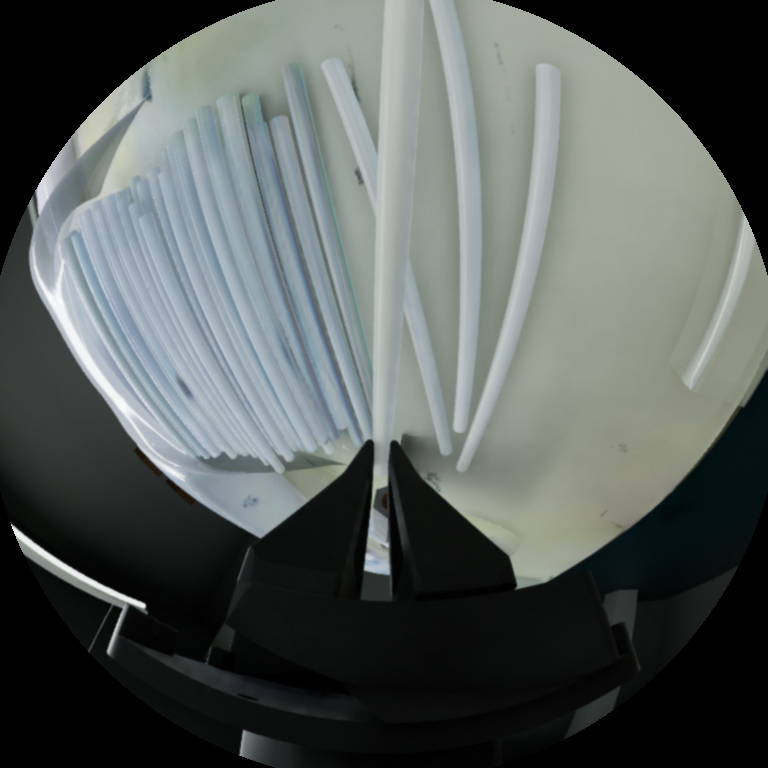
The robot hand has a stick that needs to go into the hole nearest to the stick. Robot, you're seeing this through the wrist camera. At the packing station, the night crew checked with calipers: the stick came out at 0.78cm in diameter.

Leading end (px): (380, 470)
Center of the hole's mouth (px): (392, 500)
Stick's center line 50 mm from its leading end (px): (384, 401)
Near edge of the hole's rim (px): (391, 510)
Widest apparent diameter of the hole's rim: 21 px
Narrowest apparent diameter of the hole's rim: 18 px
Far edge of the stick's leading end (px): (381, 463)
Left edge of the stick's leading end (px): (372, 469)
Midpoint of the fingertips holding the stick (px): (381, 450)
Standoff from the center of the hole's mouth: 26.2 mm
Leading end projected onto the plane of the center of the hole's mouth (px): (380, 491)

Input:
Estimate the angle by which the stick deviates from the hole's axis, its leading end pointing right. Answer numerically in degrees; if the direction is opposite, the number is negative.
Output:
-1

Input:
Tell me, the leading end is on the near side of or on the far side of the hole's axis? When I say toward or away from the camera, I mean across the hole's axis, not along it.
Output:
Far side

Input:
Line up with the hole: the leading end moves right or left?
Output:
Right

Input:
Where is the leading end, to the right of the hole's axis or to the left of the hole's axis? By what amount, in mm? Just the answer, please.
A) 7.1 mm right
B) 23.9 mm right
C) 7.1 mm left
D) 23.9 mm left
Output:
C
